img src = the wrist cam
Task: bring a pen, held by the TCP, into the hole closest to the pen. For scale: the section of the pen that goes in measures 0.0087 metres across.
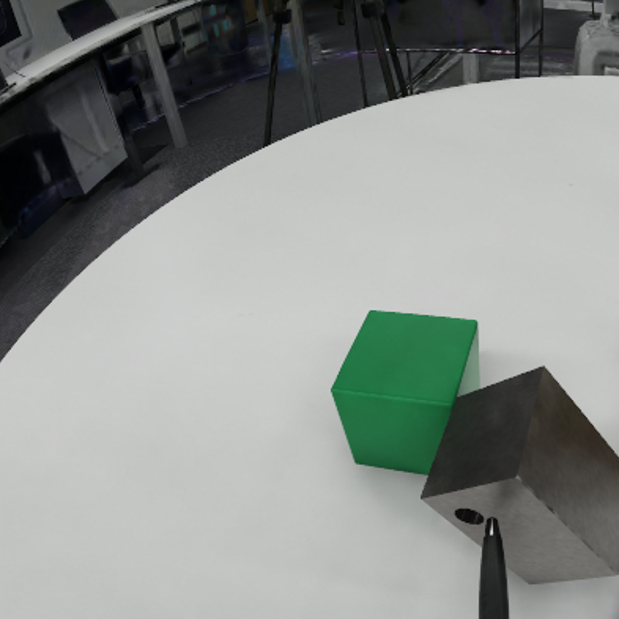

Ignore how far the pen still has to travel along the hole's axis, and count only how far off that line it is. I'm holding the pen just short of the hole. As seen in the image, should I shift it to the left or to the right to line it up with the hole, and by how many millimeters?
To the left, 7 mm
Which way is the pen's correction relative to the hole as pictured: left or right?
Left
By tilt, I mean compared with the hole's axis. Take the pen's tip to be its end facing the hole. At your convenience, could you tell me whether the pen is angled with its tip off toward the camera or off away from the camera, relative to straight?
Away
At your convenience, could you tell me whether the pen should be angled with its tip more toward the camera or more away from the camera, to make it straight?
Toward
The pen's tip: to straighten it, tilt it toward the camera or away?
Toward, by 5°.
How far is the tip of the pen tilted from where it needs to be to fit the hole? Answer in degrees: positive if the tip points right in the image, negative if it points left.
-14°
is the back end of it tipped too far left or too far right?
right
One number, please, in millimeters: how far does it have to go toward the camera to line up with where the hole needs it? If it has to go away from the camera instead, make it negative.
-9 mm
